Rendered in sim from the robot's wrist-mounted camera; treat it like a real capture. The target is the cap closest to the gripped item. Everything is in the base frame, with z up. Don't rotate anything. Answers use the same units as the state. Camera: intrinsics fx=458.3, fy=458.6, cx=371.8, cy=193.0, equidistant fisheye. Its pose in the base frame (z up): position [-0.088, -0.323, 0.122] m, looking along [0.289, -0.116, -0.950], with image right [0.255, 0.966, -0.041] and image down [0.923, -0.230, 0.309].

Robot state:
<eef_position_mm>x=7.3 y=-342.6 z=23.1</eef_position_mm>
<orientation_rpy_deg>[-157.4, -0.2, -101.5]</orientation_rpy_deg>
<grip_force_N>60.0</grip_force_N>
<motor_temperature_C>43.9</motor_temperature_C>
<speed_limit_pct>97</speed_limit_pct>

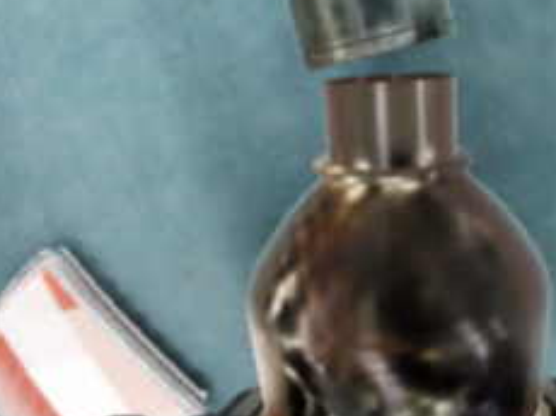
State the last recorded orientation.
[-157.4, -0.2, -101.5]
